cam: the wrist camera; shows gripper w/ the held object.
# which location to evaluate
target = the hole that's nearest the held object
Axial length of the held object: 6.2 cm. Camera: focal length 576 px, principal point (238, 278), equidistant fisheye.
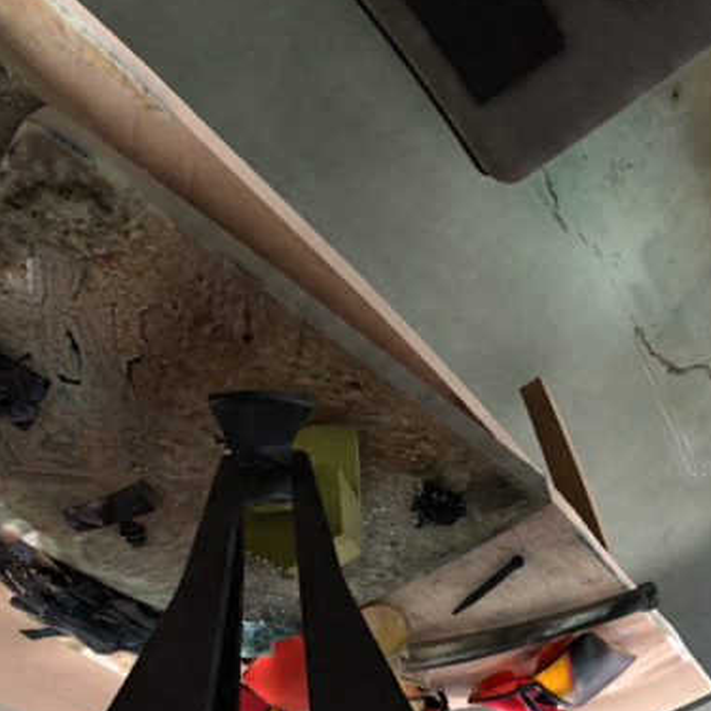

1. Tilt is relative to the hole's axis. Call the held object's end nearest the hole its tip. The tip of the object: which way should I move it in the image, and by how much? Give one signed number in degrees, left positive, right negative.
-11.3°

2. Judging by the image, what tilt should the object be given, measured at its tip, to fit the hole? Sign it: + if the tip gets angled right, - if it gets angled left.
11.3°

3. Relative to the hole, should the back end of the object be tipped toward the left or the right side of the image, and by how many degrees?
Toward the left side, 11.3 degrees

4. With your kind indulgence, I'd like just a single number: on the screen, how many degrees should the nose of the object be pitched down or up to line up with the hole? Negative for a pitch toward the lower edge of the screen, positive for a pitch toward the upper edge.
+4.9°

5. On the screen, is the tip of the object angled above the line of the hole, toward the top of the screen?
No
